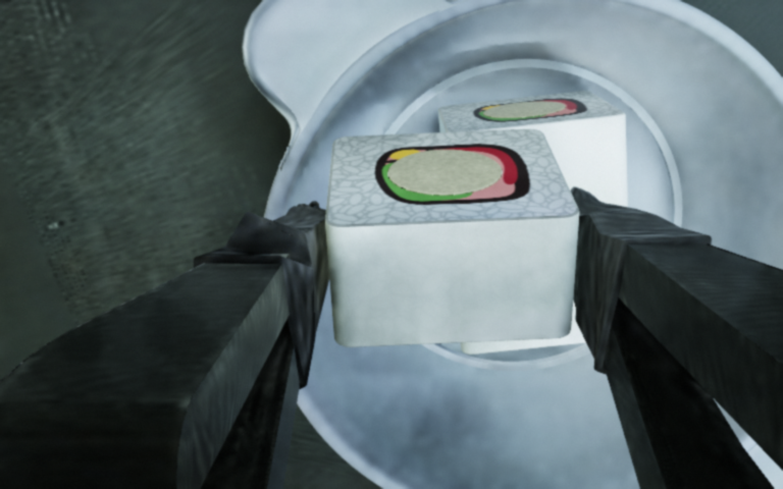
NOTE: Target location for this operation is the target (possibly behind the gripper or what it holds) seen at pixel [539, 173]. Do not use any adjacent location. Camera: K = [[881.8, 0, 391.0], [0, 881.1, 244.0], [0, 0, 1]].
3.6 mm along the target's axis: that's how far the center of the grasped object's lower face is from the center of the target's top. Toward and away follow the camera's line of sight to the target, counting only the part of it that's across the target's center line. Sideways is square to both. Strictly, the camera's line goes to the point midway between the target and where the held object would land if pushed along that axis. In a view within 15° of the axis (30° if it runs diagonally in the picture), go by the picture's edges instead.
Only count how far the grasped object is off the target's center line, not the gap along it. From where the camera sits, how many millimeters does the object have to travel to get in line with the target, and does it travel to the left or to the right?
21.6 mm, to the right
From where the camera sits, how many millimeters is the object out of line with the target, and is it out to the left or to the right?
21.6 mm, to the left
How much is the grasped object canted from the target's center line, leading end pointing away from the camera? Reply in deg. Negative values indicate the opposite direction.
-9
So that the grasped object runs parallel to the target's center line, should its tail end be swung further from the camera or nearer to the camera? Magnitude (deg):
nearer, 9 degrees
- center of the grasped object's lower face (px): (434, 197)
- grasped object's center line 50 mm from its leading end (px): (455, 329)
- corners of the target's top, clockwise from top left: (449, 133), (622, 113), (626, 213), (459, 232)
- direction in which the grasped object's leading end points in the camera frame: [-0.02, -0.46, 0.89]
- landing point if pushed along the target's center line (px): (433, 192)
